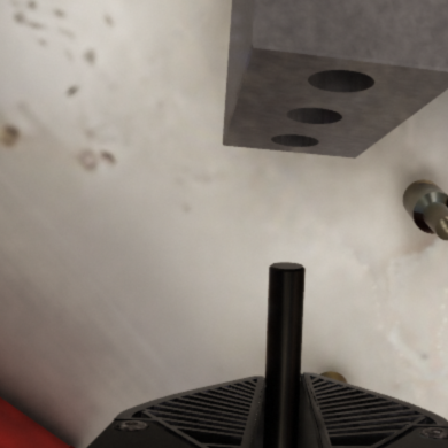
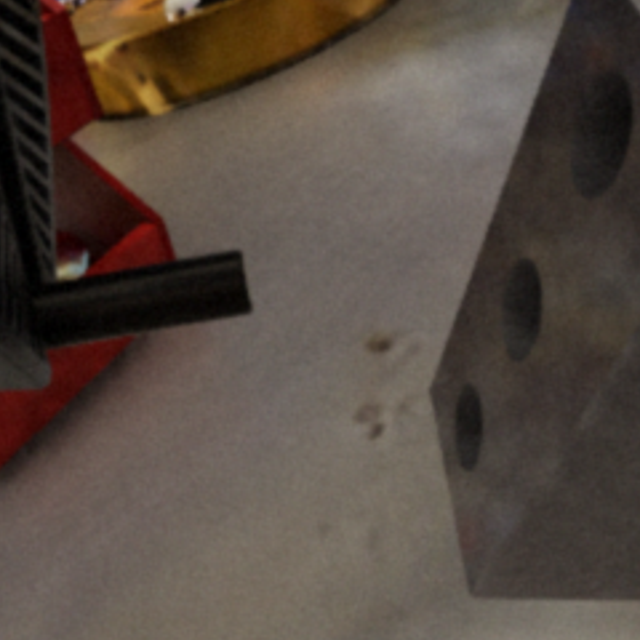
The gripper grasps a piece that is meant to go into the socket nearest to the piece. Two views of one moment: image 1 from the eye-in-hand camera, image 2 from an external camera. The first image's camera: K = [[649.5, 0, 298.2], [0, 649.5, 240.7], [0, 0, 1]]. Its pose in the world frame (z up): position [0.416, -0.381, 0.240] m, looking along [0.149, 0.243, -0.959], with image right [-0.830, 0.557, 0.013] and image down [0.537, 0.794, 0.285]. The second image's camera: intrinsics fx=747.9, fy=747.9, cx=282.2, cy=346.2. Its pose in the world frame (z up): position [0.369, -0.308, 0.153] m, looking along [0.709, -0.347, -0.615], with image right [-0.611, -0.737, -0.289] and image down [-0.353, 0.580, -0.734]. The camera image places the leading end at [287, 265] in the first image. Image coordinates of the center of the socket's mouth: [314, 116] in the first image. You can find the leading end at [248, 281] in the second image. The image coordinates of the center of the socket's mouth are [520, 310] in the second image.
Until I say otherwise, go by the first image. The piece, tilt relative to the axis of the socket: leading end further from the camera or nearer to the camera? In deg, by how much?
nearer, 15 deg

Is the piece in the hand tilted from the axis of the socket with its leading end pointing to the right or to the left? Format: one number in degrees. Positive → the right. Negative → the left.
-1

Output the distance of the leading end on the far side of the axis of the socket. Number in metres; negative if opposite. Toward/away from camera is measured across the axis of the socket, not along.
0.000
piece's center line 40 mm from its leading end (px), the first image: [280, 433]
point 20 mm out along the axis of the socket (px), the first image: [309, 203]
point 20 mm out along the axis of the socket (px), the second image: [363, 302]
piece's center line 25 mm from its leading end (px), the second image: [59, 314]
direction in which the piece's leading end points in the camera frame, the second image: [0.98, -0.17, -0.07]
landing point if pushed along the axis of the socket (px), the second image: [510, 293]
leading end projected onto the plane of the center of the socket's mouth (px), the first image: [295, 115]

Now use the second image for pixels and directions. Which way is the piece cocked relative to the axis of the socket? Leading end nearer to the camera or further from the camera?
nearer
